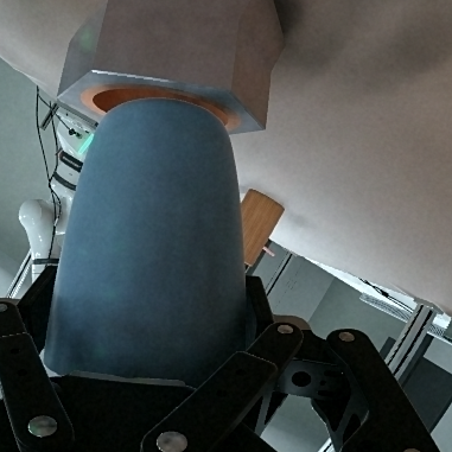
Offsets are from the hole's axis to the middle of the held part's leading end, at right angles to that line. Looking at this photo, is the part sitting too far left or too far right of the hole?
It's sitting too far right.
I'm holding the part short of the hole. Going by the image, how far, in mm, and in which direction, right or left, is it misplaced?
2.6 mm, right
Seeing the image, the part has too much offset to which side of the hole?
The right
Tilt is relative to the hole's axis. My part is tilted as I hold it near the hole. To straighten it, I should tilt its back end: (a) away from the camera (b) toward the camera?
a
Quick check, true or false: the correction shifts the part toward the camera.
False
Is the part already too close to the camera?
Yes
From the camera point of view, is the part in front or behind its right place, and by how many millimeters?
In front, 12.3 mm
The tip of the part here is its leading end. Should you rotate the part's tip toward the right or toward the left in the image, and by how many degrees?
Toward the right, 4°
